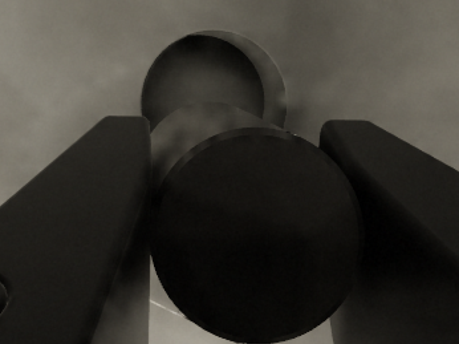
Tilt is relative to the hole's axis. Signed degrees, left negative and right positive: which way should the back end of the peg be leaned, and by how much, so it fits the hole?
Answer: +4°

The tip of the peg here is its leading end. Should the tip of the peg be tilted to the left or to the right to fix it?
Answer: The tip should be tilted to the left.

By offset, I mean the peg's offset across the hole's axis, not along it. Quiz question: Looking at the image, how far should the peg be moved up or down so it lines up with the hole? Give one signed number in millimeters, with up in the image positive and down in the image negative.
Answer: +8 mm

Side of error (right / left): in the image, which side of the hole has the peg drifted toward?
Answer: Left

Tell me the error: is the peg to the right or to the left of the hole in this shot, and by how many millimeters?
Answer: To the left, 1 millimeter
